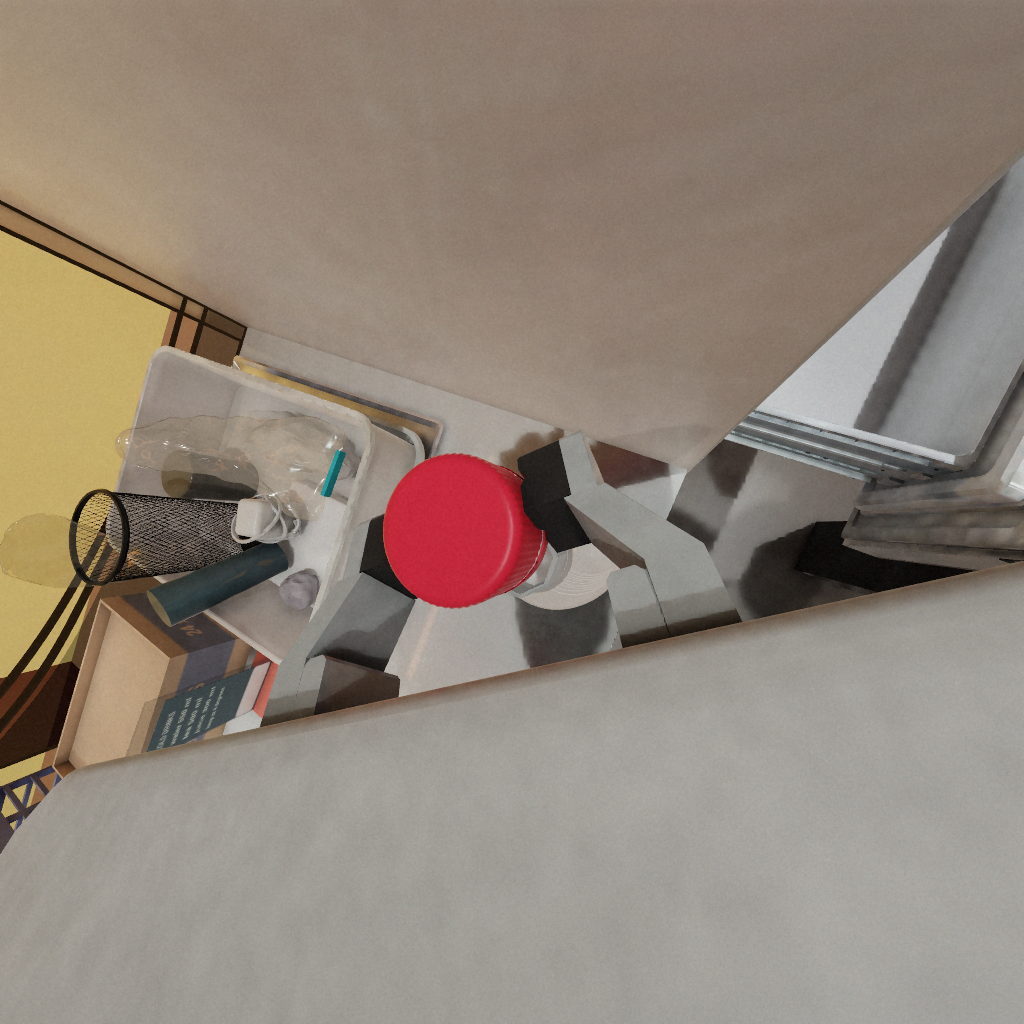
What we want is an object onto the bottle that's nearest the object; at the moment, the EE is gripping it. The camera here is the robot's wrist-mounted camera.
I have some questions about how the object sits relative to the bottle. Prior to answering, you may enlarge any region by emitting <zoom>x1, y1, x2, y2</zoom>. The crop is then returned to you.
<zoom>350, 400, 600, 650</zoom>
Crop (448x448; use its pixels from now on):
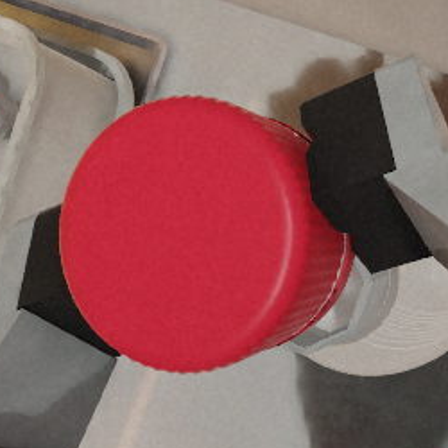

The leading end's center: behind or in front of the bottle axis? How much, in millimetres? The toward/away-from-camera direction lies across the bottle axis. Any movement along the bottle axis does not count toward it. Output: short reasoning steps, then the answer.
Leading end at x=245, y=232, bottle at x=301, y=283
Gap along the axis ≈ 30.1 mm
Pushed straight on, it lands at x=309, y=230
Its miss has a component of 15.9 px toward the viewer
Scale that way ≈ 5.21 px/mm
Offset = 15.9 / 5.21 = 3.1 mm
Answer: 3.1 mm in front
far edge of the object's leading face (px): x=146, y=250
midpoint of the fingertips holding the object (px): x=224, y=164
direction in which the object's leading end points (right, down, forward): [0.31, 0.04, 0.95]
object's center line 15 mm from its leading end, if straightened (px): x=195, y=233
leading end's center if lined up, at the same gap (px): x=235, y=302
